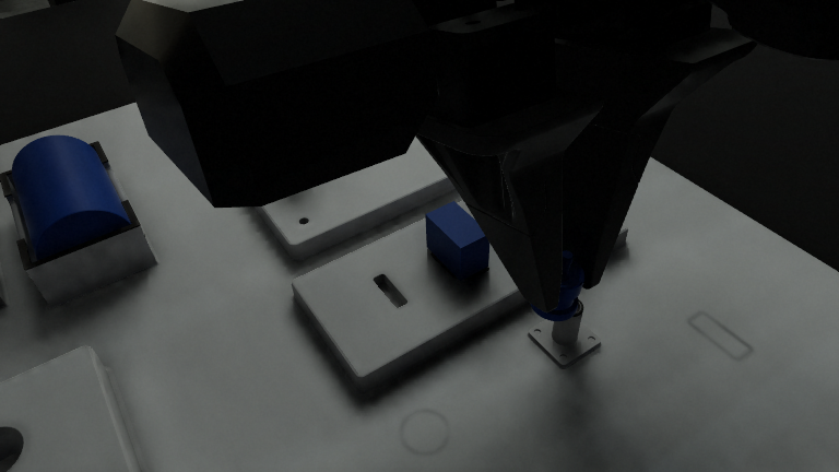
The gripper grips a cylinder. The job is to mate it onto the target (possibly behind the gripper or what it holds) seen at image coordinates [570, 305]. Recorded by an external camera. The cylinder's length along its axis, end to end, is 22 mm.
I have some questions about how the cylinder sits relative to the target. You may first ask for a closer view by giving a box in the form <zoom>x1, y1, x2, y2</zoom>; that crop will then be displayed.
<zoom>490, 240, 610, 360</zoom>
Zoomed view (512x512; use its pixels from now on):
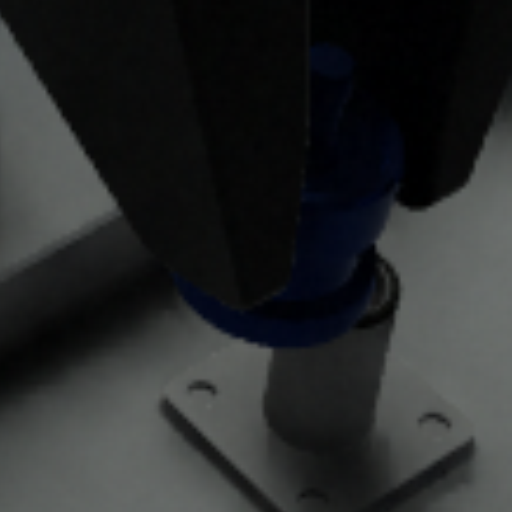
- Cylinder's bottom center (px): [269, 272]
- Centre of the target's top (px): [342, 280]
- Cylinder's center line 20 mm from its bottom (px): [325, 81]
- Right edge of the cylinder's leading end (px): [370, 297]
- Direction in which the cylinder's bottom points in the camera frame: [-0.04, 0.71, 0.70]
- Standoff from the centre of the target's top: 2.6 mm
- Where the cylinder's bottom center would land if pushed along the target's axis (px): [265, 296]
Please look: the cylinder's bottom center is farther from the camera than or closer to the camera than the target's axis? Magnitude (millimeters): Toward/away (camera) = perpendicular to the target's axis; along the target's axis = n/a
Closer, 2.9 mm
